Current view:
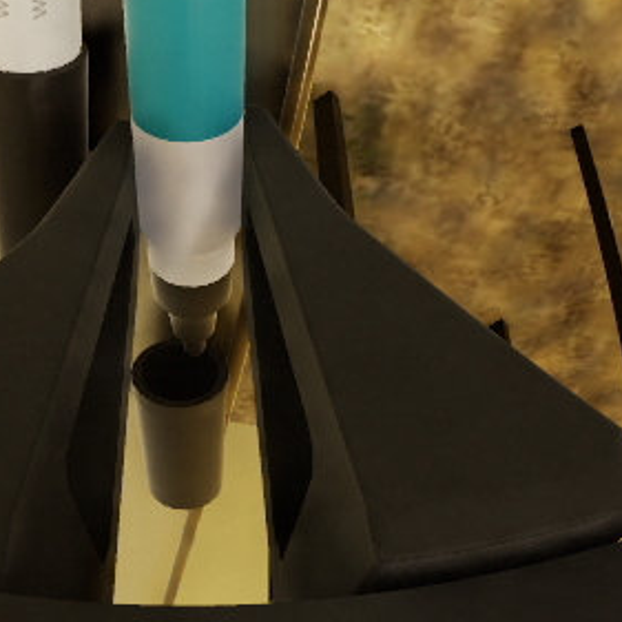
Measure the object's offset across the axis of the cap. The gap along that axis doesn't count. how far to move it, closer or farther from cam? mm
closer, 2.1 mm

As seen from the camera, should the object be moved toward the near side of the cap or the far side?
near

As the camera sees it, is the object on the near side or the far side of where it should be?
the far side

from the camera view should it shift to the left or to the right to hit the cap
to the left

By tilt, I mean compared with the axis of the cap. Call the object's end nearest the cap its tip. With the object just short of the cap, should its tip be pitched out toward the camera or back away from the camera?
Out toward the camera

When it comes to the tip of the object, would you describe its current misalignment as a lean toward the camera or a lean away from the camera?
Away

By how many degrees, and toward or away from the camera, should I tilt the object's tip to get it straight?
6 degrees, toward the camera.
